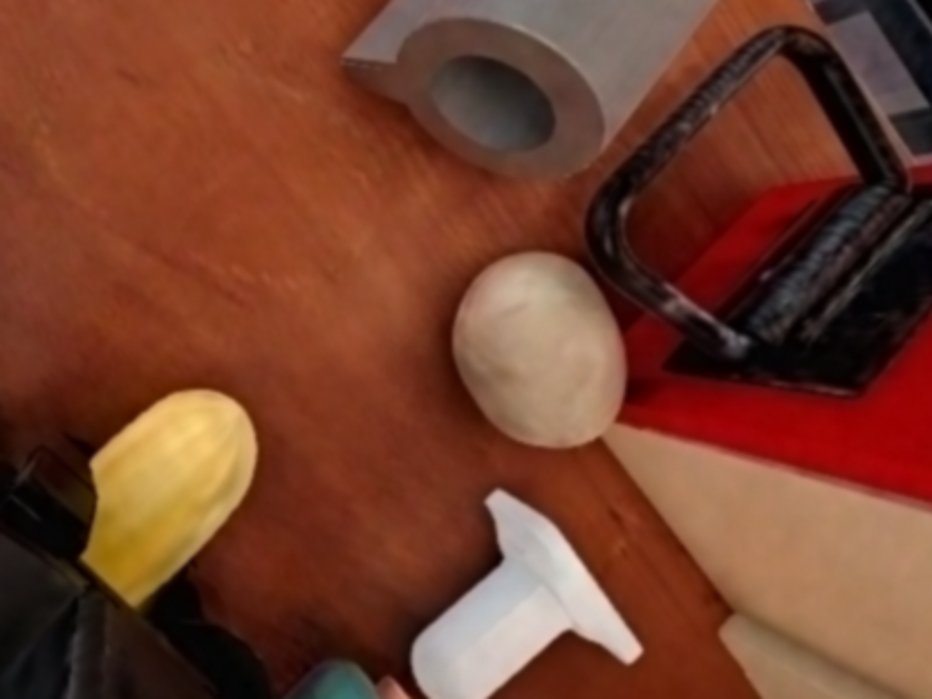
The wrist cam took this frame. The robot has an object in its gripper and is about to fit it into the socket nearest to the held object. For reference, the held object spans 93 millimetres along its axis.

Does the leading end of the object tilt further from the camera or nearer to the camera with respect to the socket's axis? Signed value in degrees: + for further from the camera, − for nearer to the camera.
-21
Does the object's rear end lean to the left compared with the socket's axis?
yes
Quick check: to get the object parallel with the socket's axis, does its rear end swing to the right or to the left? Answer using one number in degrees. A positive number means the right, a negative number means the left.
7
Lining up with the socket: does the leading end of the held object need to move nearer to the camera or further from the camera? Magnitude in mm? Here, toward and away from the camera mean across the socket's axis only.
further, 2.9 mm
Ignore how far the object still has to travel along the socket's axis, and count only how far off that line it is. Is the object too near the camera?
Yes
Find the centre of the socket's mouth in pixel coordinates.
[488, 106]
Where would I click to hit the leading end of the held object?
[239, 410]
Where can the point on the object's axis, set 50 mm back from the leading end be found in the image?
[96, 546]
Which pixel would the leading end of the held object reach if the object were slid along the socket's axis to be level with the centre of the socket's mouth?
[493, 100]
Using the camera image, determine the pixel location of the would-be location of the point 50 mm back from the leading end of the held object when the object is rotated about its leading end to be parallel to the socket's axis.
[82, 603]
